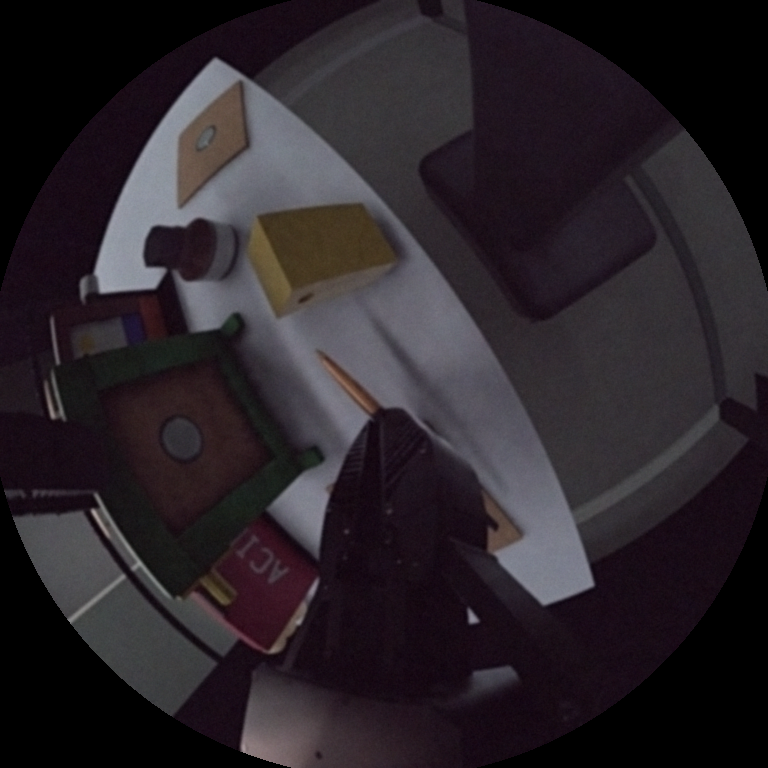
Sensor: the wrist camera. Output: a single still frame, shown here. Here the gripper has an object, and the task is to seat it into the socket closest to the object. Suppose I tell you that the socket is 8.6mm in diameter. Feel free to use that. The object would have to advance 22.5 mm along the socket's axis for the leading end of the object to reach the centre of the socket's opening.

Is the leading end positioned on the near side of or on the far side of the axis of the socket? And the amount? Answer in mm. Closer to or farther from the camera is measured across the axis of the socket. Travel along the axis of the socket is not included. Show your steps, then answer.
Leading end at (315, 349), socket at (305, 298)
Gap along the axis ≈ 22.5 mm
Pushed straight in, it lands at (294, 309)
Its miss has a component of 4.5 px to the far side
Scale that way ≈ 0.61 px/mm
Offset = 4.5 / 0.61 = 7.4 mm
=> 7.4 mm to the far side
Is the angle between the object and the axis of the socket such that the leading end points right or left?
Left
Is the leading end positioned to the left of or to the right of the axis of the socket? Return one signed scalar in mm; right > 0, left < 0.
-7.1
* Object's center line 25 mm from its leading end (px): (351, 387)
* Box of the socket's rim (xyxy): [297, 293, 314, 303]
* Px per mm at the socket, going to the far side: 0.7
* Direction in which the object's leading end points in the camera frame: [-0.69, -0.71, -0.13]
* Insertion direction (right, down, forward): [-0.47, -0.88, -0.10]
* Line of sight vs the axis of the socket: 72°
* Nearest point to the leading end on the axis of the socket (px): (327, 340)
